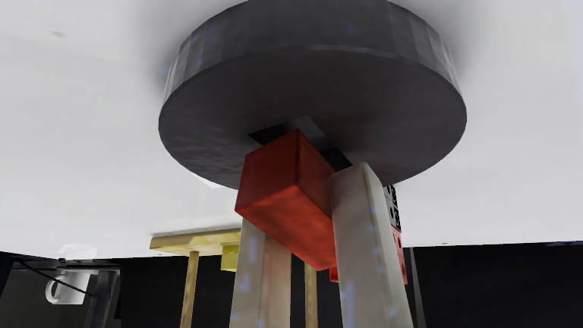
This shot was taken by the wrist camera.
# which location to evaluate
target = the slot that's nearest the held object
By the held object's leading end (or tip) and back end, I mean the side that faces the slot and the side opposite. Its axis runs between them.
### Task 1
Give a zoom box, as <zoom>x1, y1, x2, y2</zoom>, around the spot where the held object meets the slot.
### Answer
<zoom>180, 60, 410, 290</zoom>
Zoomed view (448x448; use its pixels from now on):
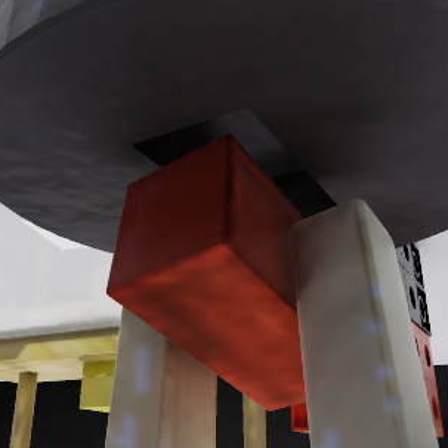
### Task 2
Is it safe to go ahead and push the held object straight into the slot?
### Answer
Not yet. Tilt the held object's back end 18 deg away from the camera, pivoting on its leading end. Turn it 5 deg clockwise, as seen from its back end. Then guide it straight in.
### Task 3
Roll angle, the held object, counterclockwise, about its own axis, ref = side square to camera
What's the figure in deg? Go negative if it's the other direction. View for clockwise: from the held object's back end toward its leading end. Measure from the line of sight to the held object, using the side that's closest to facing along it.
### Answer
+32
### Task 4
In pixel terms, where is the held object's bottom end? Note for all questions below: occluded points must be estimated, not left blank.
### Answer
(251, 236)
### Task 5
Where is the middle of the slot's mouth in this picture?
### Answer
(251, 184)
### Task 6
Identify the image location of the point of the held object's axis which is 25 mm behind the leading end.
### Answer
(251, 327)
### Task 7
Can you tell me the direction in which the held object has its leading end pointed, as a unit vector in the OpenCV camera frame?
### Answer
[0.04, -0.73, 0.68]
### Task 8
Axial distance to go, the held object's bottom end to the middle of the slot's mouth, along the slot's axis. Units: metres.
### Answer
0.0141 m
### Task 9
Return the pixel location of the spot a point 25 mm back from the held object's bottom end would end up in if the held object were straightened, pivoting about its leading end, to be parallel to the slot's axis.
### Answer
(253, 341)
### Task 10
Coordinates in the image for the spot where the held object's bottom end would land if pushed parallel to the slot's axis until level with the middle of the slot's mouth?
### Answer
(249, 184)
